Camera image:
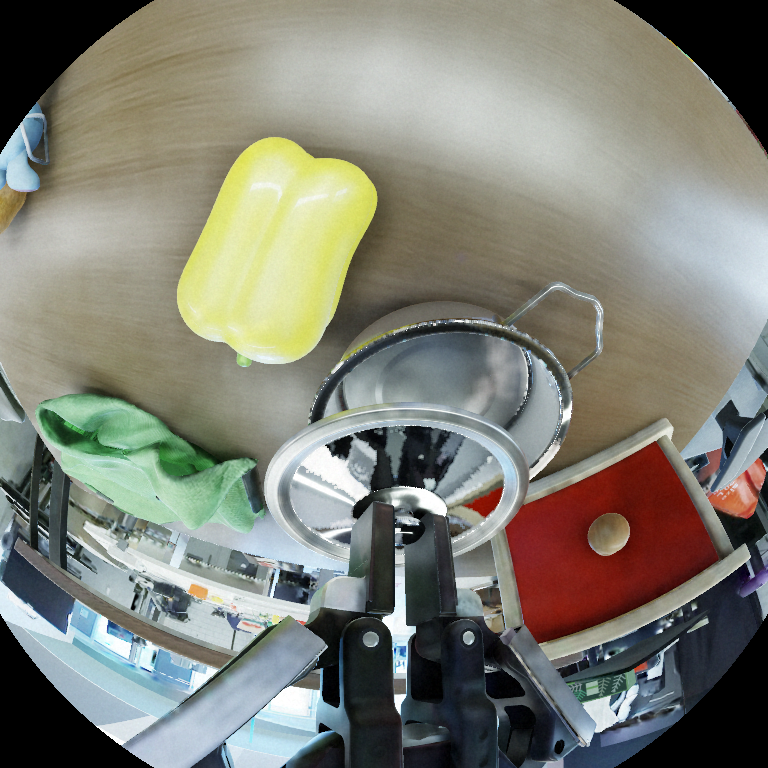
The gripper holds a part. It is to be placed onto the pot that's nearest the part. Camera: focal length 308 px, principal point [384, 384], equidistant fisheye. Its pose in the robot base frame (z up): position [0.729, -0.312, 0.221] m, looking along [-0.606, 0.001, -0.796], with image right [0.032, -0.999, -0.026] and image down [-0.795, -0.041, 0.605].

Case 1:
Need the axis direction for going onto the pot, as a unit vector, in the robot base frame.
[0.00, 0.00, -1.00]
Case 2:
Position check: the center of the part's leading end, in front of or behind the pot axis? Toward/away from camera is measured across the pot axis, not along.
Behind
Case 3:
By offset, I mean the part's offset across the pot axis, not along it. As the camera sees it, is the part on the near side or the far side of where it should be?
the far side
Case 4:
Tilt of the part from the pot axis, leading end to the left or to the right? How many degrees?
3° left
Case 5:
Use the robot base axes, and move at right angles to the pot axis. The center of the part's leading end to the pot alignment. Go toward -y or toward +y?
-y
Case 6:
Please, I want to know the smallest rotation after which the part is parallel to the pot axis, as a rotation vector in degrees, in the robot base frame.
[-2, -6, 0]
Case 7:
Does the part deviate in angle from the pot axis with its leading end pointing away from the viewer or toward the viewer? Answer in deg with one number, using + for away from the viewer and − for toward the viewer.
5
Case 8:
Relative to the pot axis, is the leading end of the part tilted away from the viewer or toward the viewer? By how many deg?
5° away
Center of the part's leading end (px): [398, 506]
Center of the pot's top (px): [445, 446]
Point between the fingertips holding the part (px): [399, 520]
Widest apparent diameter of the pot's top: 268 px
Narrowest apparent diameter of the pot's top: 190 px
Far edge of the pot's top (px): [443, 512]
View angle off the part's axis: 55°
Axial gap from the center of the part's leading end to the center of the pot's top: 15 mm
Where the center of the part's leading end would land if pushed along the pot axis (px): [398, 474]
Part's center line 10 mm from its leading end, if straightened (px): [398, 530]
